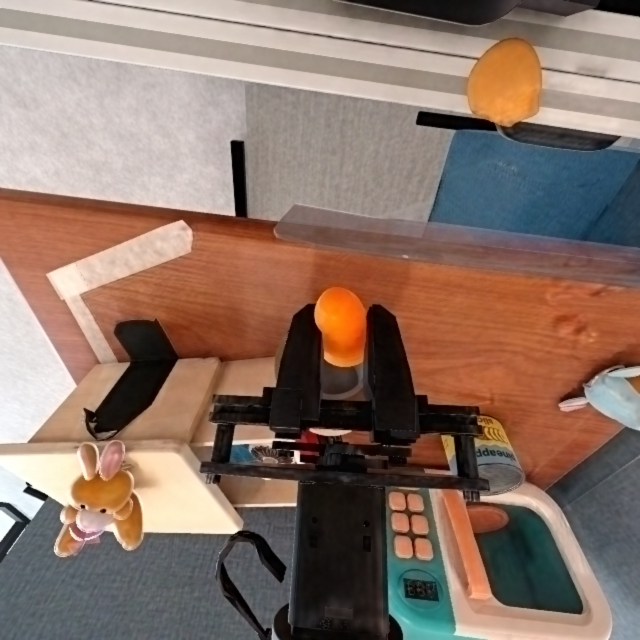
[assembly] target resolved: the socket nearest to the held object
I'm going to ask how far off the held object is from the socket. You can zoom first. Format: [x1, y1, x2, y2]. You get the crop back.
[230, 200, 470, 440]
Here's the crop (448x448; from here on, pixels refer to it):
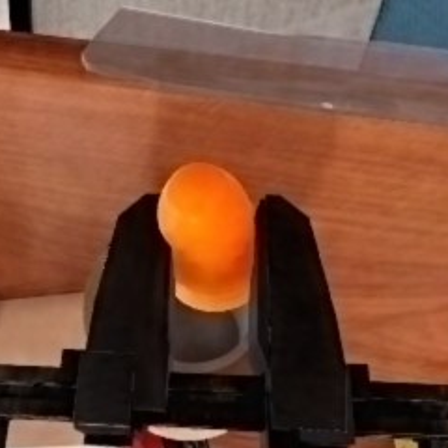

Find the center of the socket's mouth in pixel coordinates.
[193, 305]

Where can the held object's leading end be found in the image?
[216, 259]

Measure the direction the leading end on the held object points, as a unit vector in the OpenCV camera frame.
[0.16, 0.32, 0.93]

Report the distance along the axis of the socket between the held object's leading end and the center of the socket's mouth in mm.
20.1 mm

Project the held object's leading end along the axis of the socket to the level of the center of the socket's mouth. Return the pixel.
[211, 284]

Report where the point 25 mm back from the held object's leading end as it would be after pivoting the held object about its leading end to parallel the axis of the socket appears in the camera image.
[224, 220]

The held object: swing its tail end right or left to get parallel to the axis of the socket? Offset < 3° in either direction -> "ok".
Right

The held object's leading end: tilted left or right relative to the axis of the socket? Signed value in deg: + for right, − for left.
8

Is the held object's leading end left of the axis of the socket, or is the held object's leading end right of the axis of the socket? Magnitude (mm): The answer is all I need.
4.6 mm right

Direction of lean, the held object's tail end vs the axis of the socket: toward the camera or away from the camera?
Toward

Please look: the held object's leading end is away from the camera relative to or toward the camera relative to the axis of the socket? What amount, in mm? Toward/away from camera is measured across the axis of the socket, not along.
7.9 mm away

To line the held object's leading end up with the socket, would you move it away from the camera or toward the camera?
Toward
